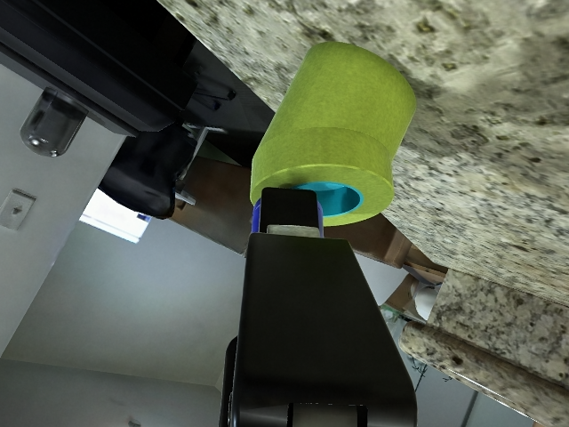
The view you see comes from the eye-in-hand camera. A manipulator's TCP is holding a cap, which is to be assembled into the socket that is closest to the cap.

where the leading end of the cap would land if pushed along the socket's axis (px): (288, 197)
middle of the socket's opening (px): (321, 201)
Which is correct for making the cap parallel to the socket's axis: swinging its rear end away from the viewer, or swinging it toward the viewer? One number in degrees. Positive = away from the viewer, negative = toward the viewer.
20
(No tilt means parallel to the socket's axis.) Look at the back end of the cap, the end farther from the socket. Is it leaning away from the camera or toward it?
Toward it
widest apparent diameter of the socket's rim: 78 px
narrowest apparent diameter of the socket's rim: 33 px
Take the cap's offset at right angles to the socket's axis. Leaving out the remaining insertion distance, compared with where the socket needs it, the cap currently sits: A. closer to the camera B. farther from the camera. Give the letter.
A
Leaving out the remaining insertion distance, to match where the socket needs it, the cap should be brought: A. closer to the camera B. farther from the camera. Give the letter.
B
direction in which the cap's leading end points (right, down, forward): [0.02, -0.73, 0.68]
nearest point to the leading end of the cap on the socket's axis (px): (321, 217)
